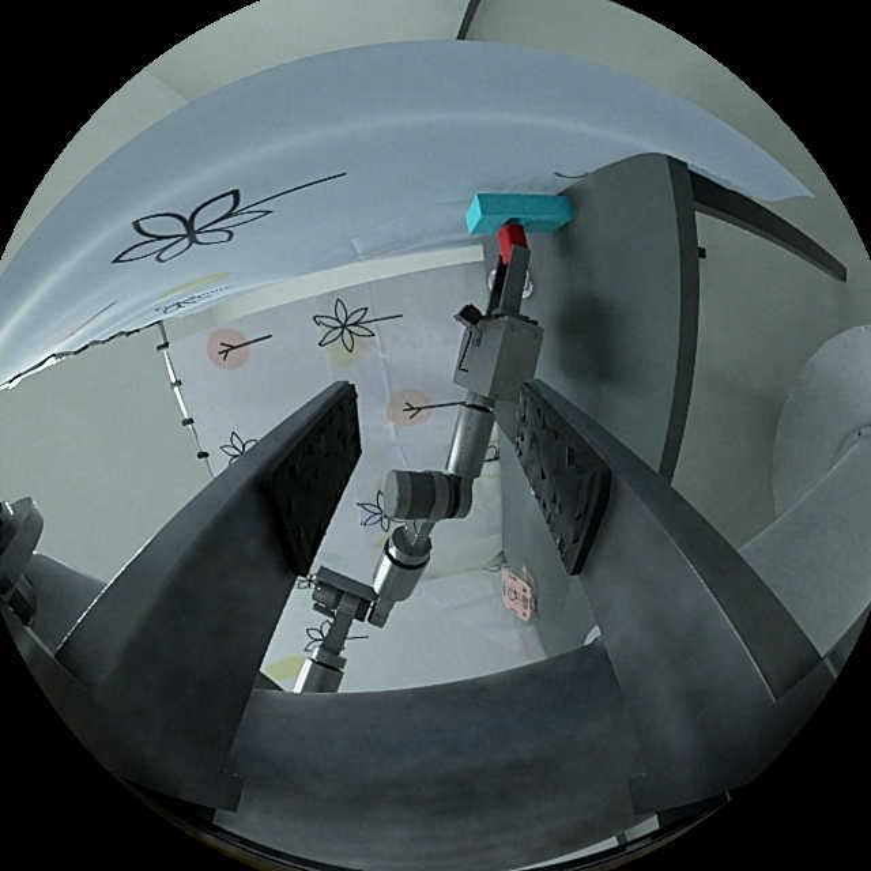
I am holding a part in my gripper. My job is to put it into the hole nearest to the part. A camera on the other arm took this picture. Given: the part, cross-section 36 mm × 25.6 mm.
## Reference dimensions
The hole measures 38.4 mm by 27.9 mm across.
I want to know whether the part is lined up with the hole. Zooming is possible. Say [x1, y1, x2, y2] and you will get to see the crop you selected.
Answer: [440, 150, 580, 290]
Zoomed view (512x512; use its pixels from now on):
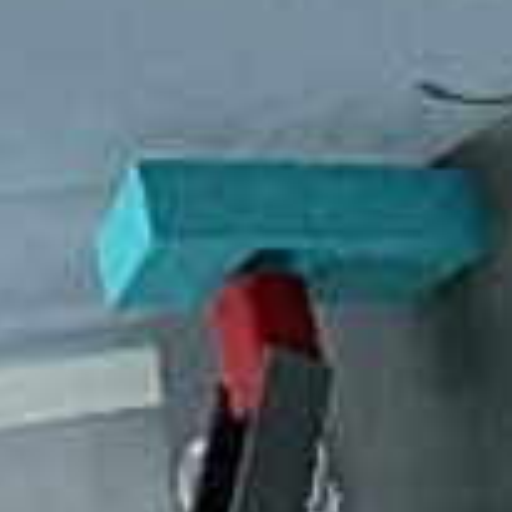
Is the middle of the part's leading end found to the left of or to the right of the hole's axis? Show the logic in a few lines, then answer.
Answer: Leading end at [257, 287], hole at [277, 267]
Gap along the axis ≈ 1.9 mm
Pushed straight in, it lands at [256, 282]
Its miss has a component of 24.0 px to the left
Scale that way ≈ 2.87 px/mm
Offset = 24.0 / 2.87 = 8.4 mm
Answer: Left
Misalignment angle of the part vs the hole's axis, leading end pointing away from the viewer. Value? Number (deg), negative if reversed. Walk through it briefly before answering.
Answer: If it were straight, the part would be seen about 71° from end-on
It's seen about 72° from end-on
Its back end leans 72 - 71 = 1° away from the viewer, so its leading end points toward the viewer
Answer: -1
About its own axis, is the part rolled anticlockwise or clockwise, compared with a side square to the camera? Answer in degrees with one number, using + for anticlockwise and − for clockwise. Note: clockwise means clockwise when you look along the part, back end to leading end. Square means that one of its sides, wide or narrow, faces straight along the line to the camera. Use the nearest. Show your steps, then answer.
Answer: Across its leading end, its midline runs from [223, 287] to [289, 287]
Square to the camera, that would run from [221, 292] to [292, 282]
So it's rolled about 25° clockwise
Answer: -25
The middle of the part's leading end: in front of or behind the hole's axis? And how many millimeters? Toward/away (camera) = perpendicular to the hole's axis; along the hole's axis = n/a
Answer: Can't tell exactly from this view: probably between 1.0 mm behind and 23.0 mm behind. I'd look again from closer, or from another side.
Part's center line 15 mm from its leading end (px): [265, 325]
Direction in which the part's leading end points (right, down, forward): [-0.17, -0.94, -0.28]
